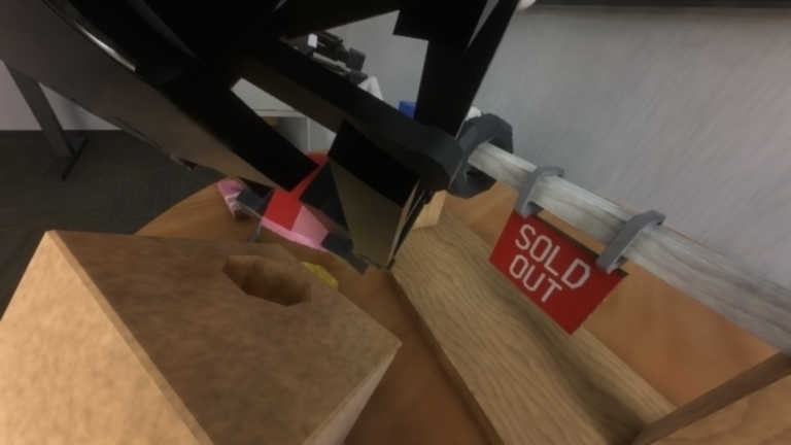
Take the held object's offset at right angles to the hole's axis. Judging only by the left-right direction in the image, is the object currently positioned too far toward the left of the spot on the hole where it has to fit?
No
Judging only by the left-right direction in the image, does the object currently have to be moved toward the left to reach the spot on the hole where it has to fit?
Yes
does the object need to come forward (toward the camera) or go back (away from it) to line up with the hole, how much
forward, 1.6 mm
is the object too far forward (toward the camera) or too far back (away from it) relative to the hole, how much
too far back, 1.6 mm
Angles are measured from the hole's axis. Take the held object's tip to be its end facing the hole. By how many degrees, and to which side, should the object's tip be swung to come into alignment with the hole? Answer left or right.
5 degrees, left
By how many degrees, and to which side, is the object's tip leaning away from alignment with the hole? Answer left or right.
5 degrees, right
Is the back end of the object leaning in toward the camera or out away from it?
away
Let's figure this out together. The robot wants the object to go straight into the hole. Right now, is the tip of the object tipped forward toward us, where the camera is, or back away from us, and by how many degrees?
Forward toward us, 6 degrees.
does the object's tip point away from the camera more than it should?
no
